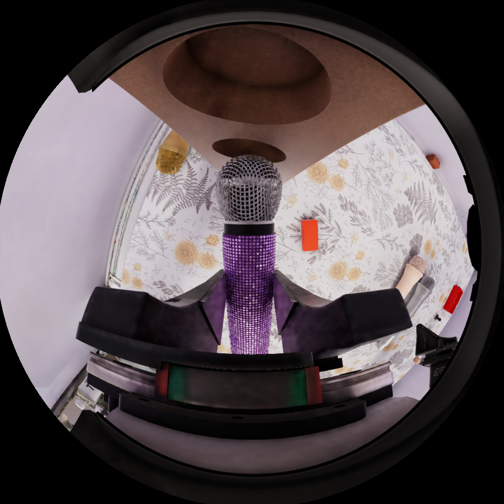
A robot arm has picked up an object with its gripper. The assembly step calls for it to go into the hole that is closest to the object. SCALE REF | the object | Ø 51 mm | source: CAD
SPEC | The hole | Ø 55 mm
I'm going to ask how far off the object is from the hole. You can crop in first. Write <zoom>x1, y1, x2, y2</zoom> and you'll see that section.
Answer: <zoom>120, 100, 420, 400</zoom>
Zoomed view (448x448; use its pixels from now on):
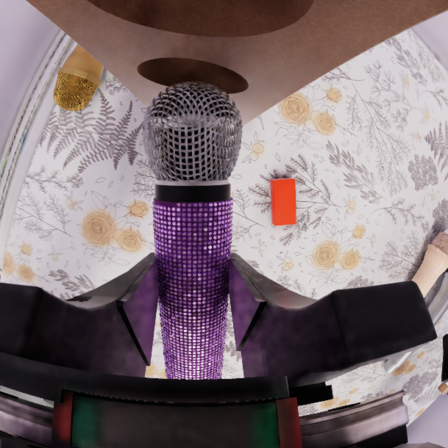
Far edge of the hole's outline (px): (190, 91)
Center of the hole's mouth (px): (192, 78)
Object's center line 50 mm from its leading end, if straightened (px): (176, 176)
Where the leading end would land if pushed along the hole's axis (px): (192, 82)
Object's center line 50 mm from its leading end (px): (192, 177)
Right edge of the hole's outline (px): (246, 89)
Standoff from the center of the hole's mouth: 1 mm
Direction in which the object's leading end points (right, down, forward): [0.00, -0.97, -0.23]
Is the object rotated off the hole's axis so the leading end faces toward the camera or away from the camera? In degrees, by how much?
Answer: Away, 2°
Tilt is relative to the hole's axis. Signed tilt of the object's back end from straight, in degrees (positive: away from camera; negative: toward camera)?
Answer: -2°
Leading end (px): (192, 83)
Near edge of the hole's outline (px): (196, 59)
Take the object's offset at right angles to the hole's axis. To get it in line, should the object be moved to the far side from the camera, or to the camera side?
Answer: To the camera side, 8 mm.
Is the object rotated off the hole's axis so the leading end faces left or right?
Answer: Left
